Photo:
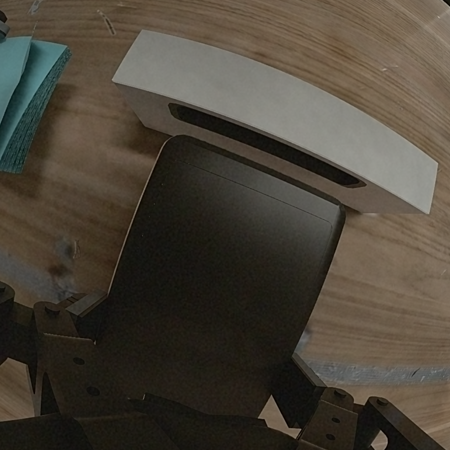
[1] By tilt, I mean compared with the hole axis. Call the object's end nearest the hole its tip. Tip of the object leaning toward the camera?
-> No
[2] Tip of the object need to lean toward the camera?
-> Yes
